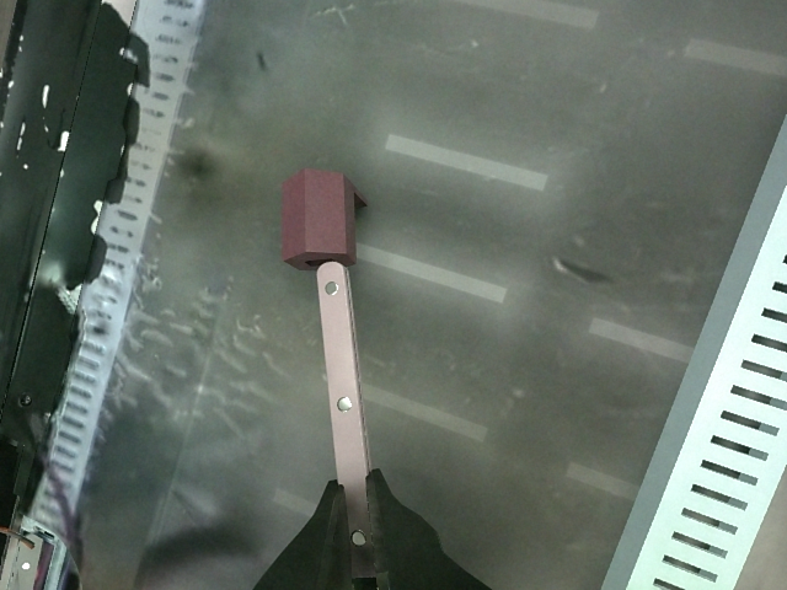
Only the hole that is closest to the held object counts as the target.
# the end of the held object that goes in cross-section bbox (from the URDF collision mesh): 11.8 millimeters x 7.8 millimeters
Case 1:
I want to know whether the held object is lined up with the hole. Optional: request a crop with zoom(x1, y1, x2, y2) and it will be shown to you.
zoom(280, 220, 410, 350)
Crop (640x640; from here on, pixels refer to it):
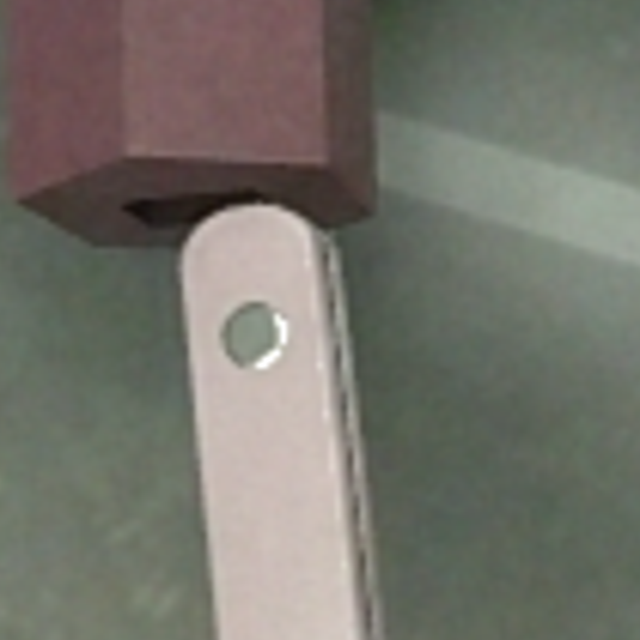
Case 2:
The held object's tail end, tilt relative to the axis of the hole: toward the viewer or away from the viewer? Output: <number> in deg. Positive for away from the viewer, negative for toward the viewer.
-1
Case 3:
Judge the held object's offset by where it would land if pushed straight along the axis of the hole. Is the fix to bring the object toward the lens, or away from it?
Away from the lens, 7.7 mm.
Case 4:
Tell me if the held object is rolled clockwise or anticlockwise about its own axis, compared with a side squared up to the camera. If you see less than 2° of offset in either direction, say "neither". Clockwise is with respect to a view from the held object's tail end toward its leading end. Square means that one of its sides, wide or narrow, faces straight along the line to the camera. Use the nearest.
Anticlockwise
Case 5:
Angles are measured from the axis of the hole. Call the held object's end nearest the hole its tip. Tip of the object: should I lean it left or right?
Right.
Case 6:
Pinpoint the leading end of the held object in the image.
(256, 214)
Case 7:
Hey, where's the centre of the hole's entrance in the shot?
(201, 209)
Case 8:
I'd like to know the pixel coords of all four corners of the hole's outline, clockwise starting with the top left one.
(112, 203), (253, 187), (285, 214), (152, 229)
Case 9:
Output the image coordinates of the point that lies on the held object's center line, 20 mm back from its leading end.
(280, 443)
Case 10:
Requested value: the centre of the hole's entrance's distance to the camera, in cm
15.2 cm
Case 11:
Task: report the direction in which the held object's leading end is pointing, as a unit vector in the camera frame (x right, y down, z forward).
[-0.14, -0.97, 0.19]
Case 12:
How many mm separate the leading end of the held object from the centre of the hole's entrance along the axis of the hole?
2.8 mm
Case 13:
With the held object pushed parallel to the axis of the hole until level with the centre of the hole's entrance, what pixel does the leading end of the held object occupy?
(255, 182)
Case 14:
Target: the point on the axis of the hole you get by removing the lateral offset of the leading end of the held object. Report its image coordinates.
(201, 239)
